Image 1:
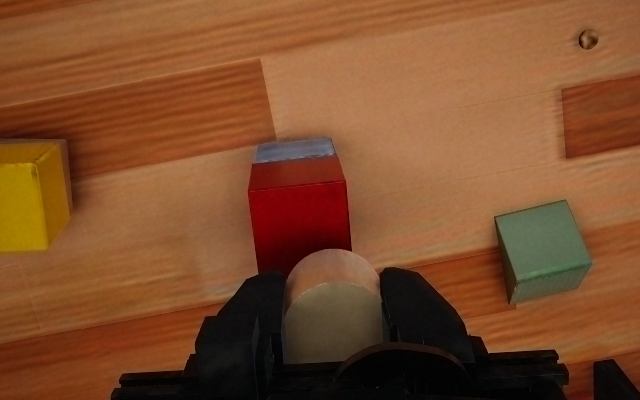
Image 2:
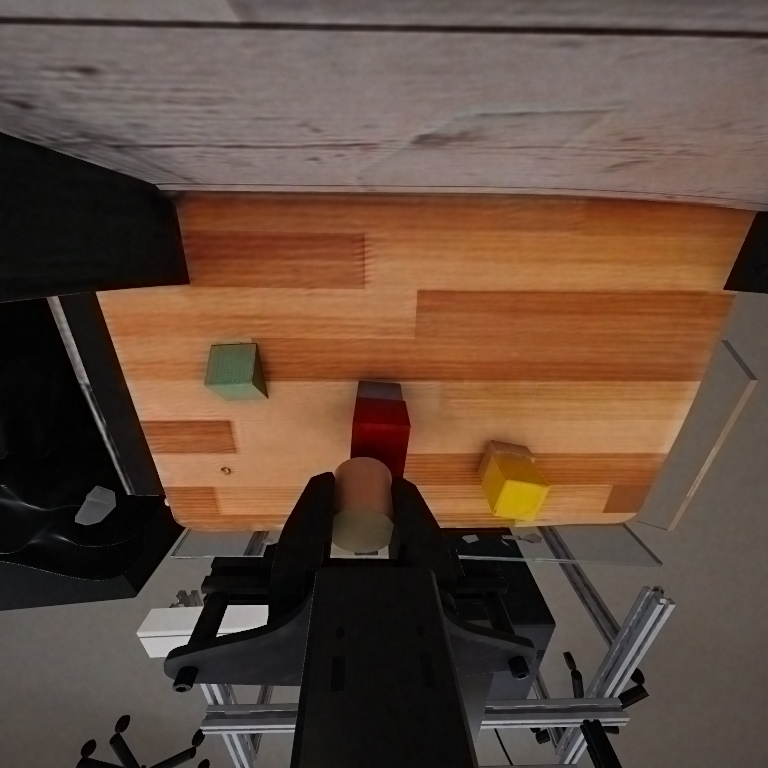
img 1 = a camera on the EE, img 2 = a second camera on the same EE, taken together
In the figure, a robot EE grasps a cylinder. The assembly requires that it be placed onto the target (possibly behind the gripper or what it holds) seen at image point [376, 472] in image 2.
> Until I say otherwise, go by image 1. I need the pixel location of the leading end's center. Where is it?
(332, 294)
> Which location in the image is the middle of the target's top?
(306, 277)
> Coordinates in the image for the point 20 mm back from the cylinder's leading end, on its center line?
(338, 319)
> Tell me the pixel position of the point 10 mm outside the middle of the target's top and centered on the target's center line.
(308, 291)
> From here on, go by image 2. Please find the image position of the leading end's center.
(362, 477)
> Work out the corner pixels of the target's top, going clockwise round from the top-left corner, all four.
(351, 422), (411, 426), (397, 515), (346, 512)
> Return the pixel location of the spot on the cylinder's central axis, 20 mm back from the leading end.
(359, 511)
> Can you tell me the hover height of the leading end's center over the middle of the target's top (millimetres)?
8
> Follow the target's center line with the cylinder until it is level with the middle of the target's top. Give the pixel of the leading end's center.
(363, 467)
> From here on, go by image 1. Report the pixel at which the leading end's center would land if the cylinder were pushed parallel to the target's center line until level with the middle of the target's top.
(330, 283)
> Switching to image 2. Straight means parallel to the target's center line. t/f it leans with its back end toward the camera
false
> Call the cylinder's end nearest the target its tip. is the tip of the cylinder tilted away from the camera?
no
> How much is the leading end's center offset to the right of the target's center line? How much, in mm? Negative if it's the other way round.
-7
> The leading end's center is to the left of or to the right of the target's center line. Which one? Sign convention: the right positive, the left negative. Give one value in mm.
-7
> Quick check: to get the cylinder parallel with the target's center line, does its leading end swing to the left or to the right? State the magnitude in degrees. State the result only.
1° left
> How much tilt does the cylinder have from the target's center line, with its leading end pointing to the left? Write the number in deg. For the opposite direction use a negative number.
-1
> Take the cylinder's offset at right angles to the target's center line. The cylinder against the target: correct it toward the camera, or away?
away
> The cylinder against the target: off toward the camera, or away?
toward the camera
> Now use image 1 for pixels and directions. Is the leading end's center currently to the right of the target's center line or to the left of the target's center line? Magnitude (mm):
7 mm right
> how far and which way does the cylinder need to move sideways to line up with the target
7 mm left
